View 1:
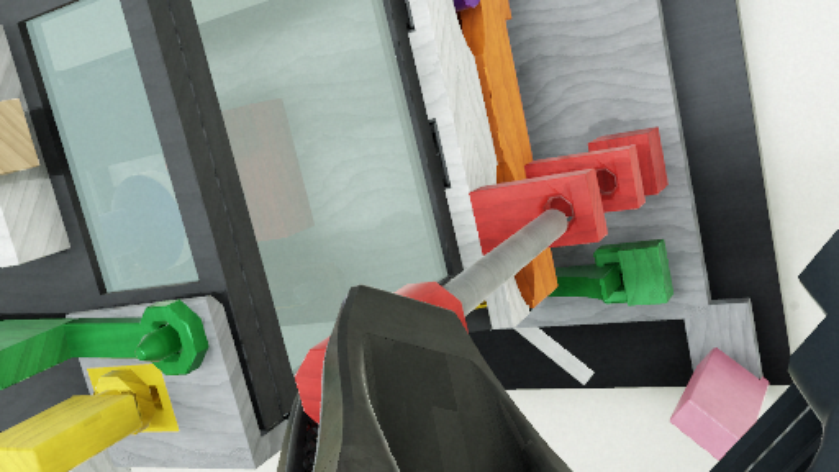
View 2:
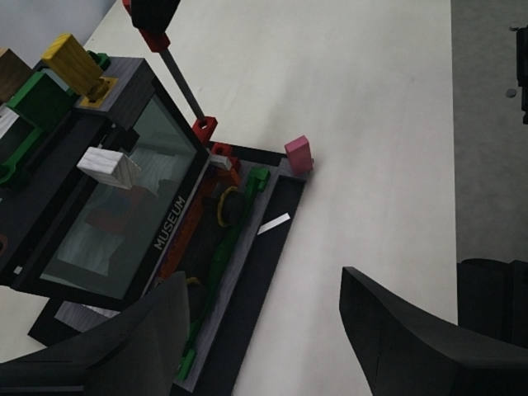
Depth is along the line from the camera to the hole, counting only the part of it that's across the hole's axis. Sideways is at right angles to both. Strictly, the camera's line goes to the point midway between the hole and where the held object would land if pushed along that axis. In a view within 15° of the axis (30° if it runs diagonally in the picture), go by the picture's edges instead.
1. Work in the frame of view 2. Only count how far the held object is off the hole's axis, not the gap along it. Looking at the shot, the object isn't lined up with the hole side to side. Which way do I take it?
Left
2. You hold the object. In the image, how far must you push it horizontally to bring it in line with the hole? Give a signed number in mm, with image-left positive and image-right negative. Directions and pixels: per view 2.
+2.3 mm
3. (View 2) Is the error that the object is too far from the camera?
Yes
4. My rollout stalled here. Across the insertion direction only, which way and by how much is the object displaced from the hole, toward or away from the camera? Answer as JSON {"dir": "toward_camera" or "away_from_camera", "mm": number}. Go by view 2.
{"dir": "away_from_camera", "mm": 0.9}
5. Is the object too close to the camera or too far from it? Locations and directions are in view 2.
Too far
